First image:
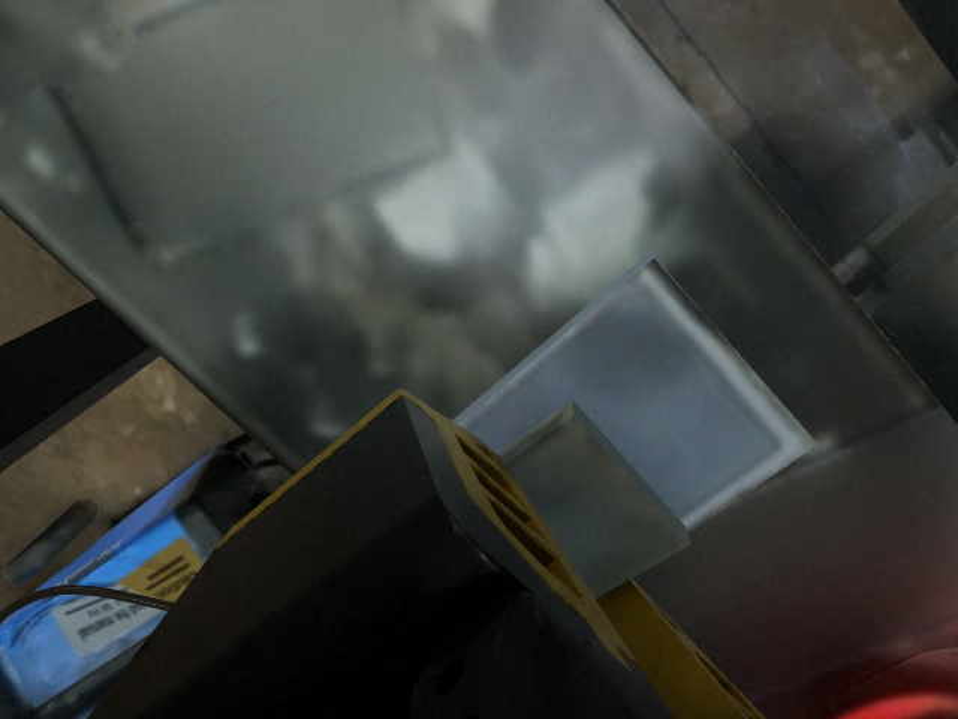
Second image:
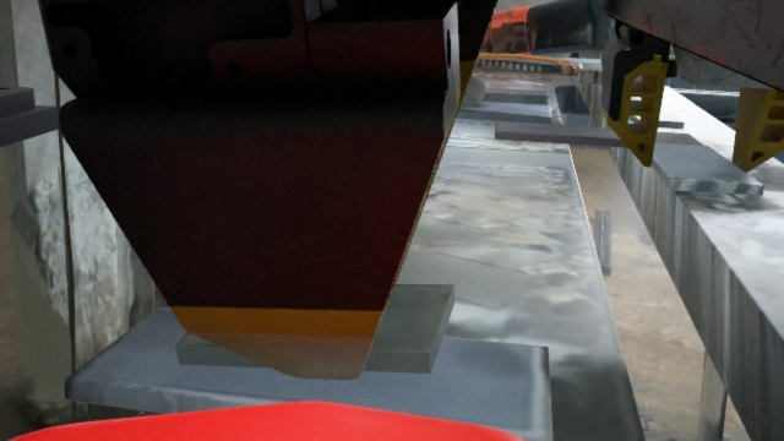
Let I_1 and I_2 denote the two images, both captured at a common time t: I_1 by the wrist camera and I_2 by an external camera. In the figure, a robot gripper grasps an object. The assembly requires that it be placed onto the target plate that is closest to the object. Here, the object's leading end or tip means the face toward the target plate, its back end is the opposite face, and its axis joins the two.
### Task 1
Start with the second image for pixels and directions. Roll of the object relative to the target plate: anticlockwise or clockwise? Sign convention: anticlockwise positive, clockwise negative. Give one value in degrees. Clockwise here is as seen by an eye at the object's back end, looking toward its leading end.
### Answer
0
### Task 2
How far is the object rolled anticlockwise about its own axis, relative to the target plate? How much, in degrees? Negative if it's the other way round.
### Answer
0
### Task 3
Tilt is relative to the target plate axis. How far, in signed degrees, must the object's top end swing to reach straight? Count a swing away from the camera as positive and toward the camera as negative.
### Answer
+4°
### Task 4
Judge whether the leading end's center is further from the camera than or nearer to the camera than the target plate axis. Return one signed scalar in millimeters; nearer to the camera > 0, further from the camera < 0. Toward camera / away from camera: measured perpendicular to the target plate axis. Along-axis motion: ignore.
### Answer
-1
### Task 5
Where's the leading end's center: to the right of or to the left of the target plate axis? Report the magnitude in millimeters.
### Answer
1 mm left
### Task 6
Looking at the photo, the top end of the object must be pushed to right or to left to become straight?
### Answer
right
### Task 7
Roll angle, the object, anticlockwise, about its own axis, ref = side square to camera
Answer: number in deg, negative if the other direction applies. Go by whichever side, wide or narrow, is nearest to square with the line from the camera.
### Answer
-18
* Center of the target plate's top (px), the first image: (510, 525)
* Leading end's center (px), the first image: (505, 547)
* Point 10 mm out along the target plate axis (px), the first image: (509, 557)
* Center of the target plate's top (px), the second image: (324, 361)
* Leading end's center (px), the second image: (322, 333)
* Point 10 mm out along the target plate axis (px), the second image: (325, 320)
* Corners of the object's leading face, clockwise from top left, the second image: (229, 301), (454, 303), (438, 374), (176, 367)
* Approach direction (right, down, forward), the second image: [-0.04, 0.96, 0.28]
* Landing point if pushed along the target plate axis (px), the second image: (322, 360)
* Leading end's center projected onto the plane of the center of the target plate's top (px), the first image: (506, 526)
